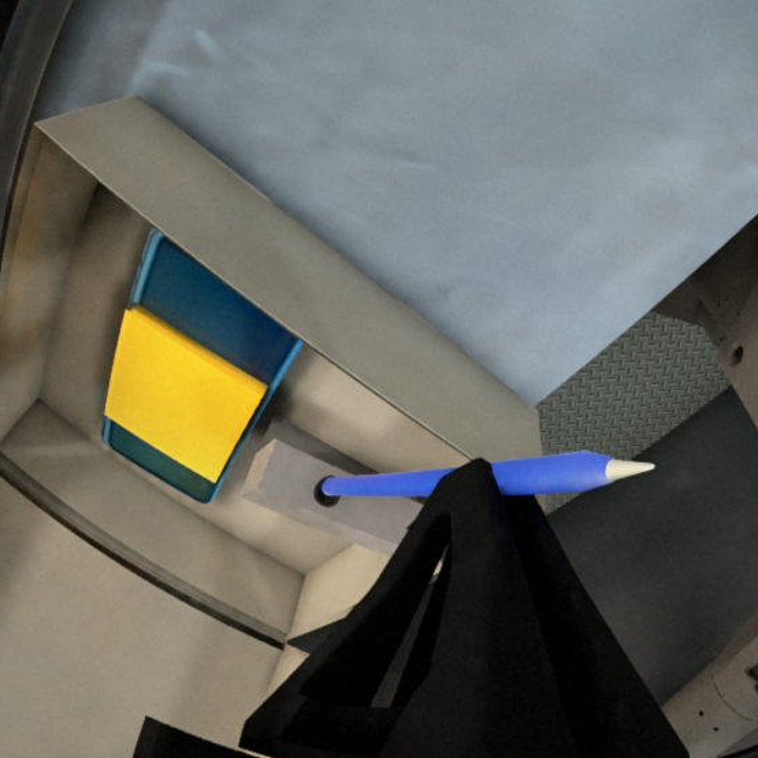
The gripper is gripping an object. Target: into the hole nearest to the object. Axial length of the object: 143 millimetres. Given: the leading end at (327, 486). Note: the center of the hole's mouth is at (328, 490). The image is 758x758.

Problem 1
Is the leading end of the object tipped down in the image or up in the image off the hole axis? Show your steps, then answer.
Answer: Leading end at (327, 486)
50 mm back along its center line: (387, 484)
If it were straight, that would be at (384, 466)
The difference has a component of 18.5 px down in the image
At about 3.19 px/mm, that's 18.5 / 3.19 = 5.8 mm
Its back end leans asin(5.8 / 50) = 7° that way, so its leading end points up in the image
Final answer: Up
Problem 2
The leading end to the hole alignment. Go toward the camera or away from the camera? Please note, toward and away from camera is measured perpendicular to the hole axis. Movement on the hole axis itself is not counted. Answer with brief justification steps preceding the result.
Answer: Leading end at (327, 486), hole at (328, 490)
Gap along the axis ≈ 10.3 mm
Pushed straight in, it lands at (318, 489)
Its miss has a component of 8.3 px toward the camera
Scale that way ≈ 2.19 px/mm
Offset = 8.3 / 2.19 = 3.8 mm
Final answer: Away
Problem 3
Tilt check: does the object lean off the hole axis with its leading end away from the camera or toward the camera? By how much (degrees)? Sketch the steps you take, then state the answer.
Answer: Leading end at (327, 486)
50 mm back along its center line: (387, 484)
If it were straight, that would be at (384, 466)
The difference has a component of 2.9 px toward the camera
At about 2.78 px/mm, that's 2.9 / 2.78 = 1.0 mm
Its back end leans asin(1.0 / 50) = 1° that way, so its leading end points away from the camera
Final answer: Away, 1°
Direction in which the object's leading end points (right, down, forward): [-0.61, 0.24, 0.76]
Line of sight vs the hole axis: 22°
